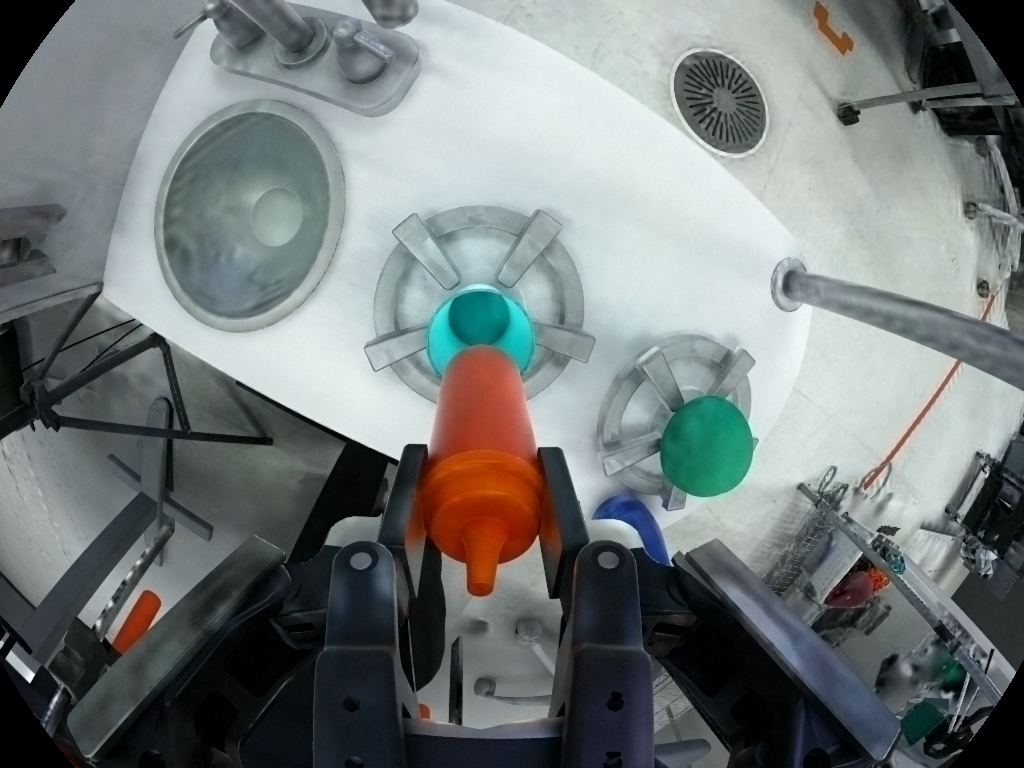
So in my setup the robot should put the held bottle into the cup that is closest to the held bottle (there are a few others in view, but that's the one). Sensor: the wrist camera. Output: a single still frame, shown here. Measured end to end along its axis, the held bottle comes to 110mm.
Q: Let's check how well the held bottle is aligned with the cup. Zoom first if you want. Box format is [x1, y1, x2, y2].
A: [270, 250, 690, 670]
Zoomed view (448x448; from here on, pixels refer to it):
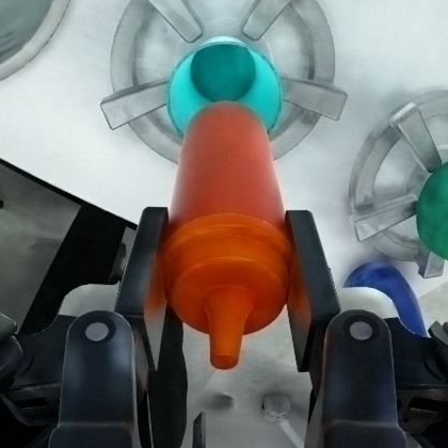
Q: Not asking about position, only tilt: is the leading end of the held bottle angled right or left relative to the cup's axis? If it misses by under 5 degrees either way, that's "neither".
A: neither
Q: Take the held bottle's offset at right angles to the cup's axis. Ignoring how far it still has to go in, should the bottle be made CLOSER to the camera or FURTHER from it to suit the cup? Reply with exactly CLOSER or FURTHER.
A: CLOSER
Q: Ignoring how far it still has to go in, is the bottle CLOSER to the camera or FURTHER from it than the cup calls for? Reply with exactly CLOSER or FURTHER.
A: FURTHER
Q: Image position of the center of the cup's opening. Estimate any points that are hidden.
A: x=224, y=99
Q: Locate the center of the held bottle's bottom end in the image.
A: x=225, y=140
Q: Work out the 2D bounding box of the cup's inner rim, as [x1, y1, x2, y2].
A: [169, 44, 279, 151]
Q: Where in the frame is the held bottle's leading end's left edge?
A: x=184, y=143
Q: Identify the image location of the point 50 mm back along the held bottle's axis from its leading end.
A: x=230, y=196
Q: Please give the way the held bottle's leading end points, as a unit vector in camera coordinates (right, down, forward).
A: [-0.10, -0.35, 0.93]
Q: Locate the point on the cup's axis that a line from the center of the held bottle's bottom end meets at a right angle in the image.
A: x=224, y=101
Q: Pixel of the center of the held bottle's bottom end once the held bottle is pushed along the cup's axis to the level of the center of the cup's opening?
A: x=225, y=138
